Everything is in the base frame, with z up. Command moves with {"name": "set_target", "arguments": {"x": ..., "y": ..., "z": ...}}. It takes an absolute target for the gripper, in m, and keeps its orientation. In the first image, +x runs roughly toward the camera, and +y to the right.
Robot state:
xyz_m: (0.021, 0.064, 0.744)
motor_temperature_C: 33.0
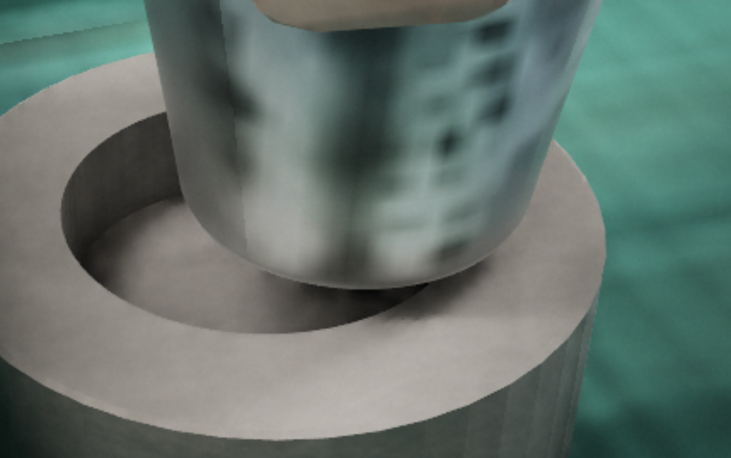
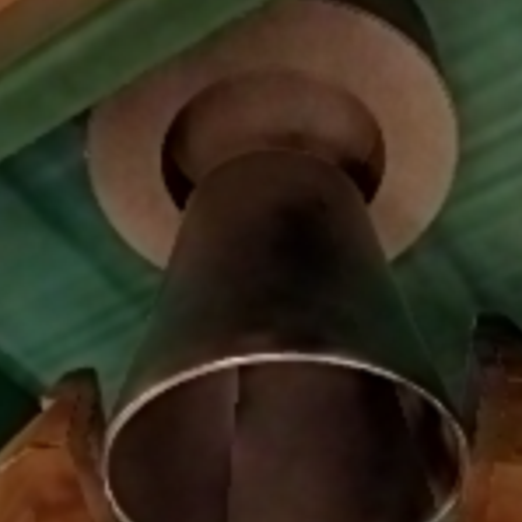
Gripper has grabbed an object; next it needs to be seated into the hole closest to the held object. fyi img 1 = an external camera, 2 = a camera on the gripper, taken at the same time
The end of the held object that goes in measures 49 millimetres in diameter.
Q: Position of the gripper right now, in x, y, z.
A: (0.021, 0.064, 0.744)
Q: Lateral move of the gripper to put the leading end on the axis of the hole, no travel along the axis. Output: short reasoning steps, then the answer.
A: Now at (0.021, 0.064, 0.744)
Move by (-0.003, -0.012, 0.000)
x: 0.021 - 0.003 = 0.018
y: 0.064 - 0.012 = 0.052
z: 0.744 + 0.000 = 0.744
Final answer: {"name": "set_target", "arguments": {"x": 0.018, "y": 0.052, "z": 0.744}}
